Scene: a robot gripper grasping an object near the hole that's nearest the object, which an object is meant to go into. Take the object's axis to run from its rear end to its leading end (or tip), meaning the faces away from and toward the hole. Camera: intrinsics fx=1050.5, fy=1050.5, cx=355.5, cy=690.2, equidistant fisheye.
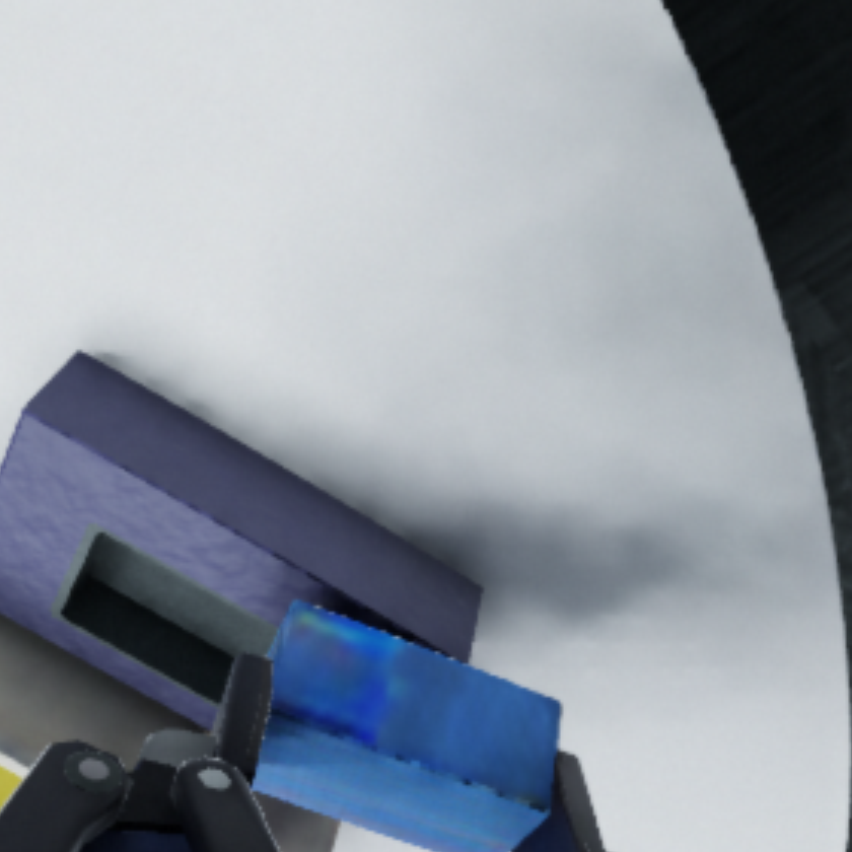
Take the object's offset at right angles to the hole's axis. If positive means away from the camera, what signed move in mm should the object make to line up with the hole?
+16.9 mm
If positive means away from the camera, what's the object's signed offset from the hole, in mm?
-16.9 mm
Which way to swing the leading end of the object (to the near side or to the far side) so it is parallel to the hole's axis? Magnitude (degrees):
far side, 8.4°
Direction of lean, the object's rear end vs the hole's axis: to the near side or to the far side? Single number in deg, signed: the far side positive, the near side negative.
8.4
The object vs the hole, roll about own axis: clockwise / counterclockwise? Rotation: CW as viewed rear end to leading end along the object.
counterclockwise
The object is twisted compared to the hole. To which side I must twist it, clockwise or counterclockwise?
Clockwise
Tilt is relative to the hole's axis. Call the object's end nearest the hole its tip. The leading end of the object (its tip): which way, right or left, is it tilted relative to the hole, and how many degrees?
Left, 3.2°
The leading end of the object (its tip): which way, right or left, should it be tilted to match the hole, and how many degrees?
Right, 3.2°
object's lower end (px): (407, 687)
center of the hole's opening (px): (193, 640)
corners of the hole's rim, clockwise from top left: (98, 530), (339, 667), (279, 738), (58, 614)
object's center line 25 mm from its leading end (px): (387, 786)
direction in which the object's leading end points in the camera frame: [0.19, -0.78, 0.60]
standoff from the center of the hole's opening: 8.0 mm
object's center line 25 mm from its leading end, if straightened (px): (386, 774)
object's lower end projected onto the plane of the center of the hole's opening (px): (414, 662)
